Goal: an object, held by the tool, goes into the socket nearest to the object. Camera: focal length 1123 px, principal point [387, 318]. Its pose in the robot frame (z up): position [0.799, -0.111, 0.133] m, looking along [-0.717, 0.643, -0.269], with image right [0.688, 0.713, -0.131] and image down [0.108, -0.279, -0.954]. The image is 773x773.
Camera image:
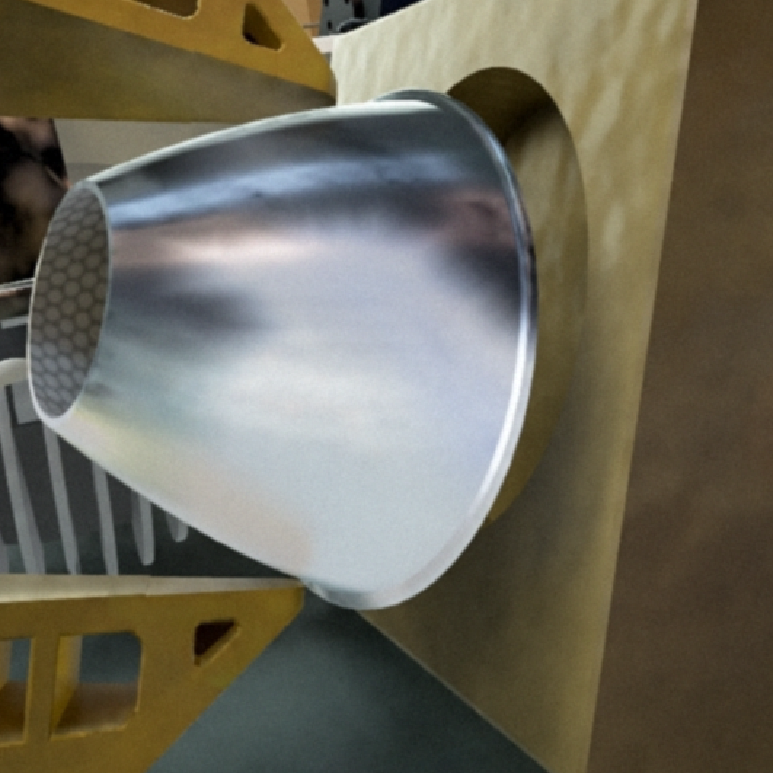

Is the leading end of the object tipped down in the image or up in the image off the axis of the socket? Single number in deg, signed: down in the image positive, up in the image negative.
1
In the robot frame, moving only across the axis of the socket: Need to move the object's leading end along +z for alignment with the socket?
Yes
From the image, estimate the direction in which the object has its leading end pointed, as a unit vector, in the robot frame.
[0.19, 0.91, -0.38]
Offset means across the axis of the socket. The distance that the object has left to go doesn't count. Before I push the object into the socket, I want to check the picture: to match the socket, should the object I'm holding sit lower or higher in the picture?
higher
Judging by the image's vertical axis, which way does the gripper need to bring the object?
Up
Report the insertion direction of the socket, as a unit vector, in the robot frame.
[0.35, 0.87, -0.34]
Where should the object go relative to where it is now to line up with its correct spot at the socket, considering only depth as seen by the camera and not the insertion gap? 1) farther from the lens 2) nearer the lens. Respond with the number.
1
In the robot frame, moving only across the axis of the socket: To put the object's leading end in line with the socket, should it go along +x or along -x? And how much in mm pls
10 mm -x
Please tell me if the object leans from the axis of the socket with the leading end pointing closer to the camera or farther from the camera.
Farther
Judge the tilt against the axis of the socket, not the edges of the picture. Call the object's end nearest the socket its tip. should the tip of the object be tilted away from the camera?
no
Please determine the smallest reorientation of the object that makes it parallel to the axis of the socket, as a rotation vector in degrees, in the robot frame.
[1, -4, -9]
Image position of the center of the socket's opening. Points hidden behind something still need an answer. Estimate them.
[452, 301]
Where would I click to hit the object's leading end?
[367, 344]
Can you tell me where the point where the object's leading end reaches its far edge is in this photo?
[252, 324]
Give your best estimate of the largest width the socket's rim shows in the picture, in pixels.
476
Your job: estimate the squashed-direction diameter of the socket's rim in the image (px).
221
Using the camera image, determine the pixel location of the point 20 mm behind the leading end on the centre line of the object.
[245, 327]
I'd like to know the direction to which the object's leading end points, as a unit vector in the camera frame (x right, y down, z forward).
[0.83, 0.13, 0.55]
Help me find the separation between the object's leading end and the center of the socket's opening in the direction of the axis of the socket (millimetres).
18
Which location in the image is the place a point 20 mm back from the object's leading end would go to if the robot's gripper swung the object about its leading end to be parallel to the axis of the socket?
[236, 328]
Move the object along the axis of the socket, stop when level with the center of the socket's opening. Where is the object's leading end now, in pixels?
[475, 357]
